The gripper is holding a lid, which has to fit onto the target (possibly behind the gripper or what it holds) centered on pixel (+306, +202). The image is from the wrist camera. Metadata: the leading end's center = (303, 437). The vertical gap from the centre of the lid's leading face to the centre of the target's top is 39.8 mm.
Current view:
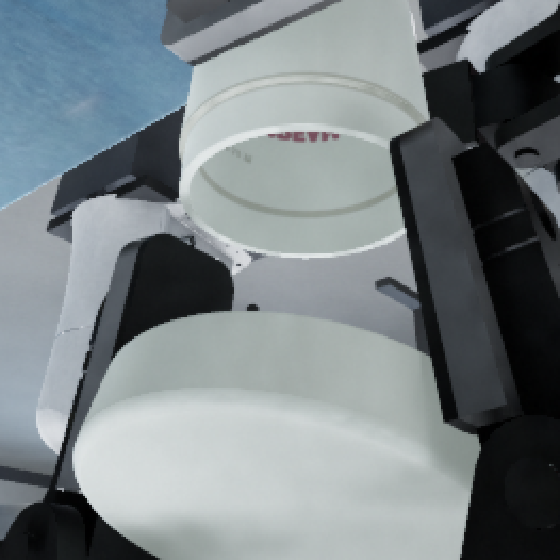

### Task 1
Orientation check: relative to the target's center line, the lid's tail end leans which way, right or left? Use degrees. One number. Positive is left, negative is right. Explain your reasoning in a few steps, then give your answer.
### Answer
Leading end at (303, 437)
10 mm back along its center line: (287, 523)
If it were straight, that would be at (301, 530)
The difference has a component of 13.8 px left
At about 8.45 px/mm, that's 13.8 / 8.45 = 1.6 mm
Its tail end leans asin(1.6 / 10) = 9° that way, so its leading end points right
Answer: 9

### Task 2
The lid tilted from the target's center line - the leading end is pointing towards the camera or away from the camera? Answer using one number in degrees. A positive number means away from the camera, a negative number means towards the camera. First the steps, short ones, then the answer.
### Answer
If it were straight, the lid would be seen about 77° from end-on
It's seen about 65° from end-on
Its tail end leans 77 - 65 = 12° towards the camera, so its leading end points away from the camera
Answer: 12

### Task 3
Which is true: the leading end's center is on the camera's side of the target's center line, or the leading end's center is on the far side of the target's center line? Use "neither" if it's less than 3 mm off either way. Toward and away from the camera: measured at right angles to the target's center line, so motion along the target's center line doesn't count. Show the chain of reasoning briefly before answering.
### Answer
Leading end at (303, 437), target at (306, 202)
Gap along the axis ≈ 39.8 mm
Pushed straight on, it lands at (307, 177)
Its miss has a component of 24.8 px towards the camera
Scale that way ≈ 3.07 px/mm
Offset = 24.8 / 3.07 = 8.1 mm
Answer: camera's side
